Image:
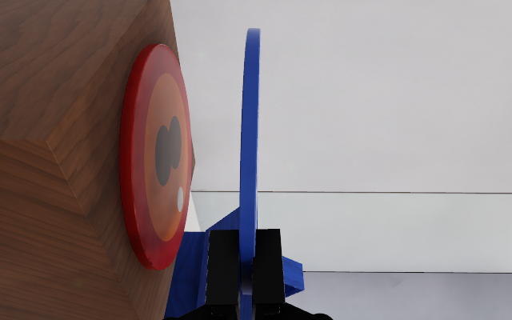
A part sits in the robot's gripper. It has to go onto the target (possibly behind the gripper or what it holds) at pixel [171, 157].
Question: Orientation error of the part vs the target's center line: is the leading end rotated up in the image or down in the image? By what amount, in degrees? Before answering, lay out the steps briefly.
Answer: Leading end at [247, 161]
10 mm back along its center line: [274, 161]
If it were straight, that would be at [274, 161]
The difference has a component of 0.5 px down in the image
At about 2.7 px/mm, that's 0.5 / 2.7 = 0.2 mm
Its rear end leans asin(0.2 / 10) = 1° that way, so its leading end points up in the image
So: up, 1°
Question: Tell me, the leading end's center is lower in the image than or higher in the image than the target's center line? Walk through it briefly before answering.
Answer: Leading end at [247, 161], target at [171, 157]
Gap along the axis ≈ 33.1 mm
Pushed straight on, it lands at [157, 160]
Its miss has a component of 3.2 px down in the image
Scale that way ≈ 2.5 px/mm
Offset = 3.2 / 2.5 = 1.3 mm
So: lower
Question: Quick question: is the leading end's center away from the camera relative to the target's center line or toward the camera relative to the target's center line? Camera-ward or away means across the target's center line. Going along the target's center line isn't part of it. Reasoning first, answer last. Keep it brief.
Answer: Leading end at [247, 161], target at [171, 157]
Gap along the axis ≈ 33.1 mm
Pushed straight on, it lands at [157, 160]
Its miss has a component of 13.4 px toward the camera
Scale that way ≈ 0.67 px/mm
Offset = 13.4 / 0.67 = 20.0 mm
So: toward
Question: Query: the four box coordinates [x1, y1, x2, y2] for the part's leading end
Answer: [239, 28, 251, 293]
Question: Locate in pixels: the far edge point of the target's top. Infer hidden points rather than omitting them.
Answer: [191, 157]
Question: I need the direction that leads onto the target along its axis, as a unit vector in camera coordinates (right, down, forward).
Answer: [-1.00, -0.01, 0.00]
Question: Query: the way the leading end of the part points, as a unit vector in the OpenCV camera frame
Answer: [-1.00, -0.02, 0.01]
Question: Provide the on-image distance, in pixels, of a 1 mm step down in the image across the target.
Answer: 2.3
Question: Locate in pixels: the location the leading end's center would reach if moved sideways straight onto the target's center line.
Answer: [248, 157]
